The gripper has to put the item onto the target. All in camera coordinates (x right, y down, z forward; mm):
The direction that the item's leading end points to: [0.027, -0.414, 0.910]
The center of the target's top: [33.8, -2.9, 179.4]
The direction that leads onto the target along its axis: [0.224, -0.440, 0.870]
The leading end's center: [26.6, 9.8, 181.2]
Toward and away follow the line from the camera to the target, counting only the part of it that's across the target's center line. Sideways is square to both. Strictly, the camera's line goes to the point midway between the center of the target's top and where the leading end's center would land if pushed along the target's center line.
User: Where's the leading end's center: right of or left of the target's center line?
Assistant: left

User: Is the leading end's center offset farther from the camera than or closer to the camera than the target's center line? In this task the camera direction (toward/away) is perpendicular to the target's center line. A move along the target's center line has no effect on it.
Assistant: farther

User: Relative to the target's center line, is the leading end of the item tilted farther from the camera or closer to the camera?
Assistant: farther

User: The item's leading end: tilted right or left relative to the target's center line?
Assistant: left
